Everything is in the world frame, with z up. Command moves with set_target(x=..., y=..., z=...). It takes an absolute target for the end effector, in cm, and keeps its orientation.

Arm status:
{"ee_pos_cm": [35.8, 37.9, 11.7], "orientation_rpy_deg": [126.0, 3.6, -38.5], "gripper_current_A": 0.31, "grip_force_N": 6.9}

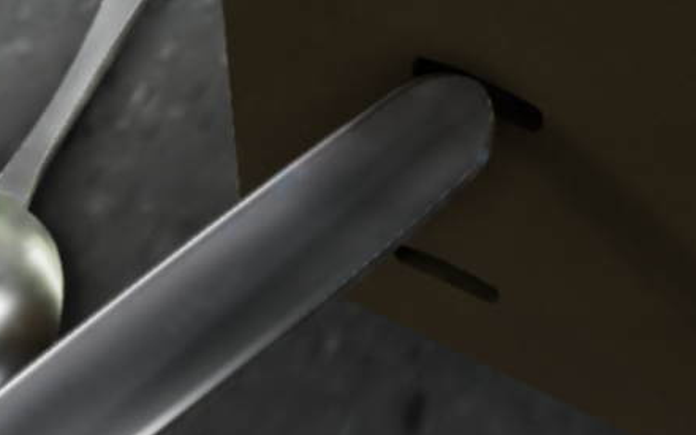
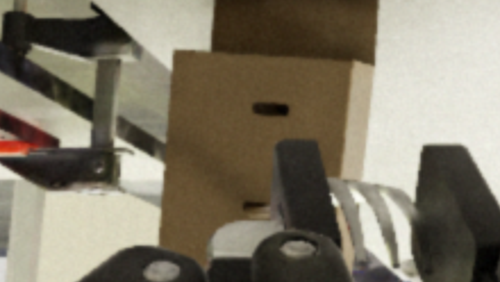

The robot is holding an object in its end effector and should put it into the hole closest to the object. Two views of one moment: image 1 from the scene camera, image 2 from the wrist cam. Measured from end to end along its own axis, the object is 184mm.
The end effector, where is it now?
[35.8, 37.9, 11.7]
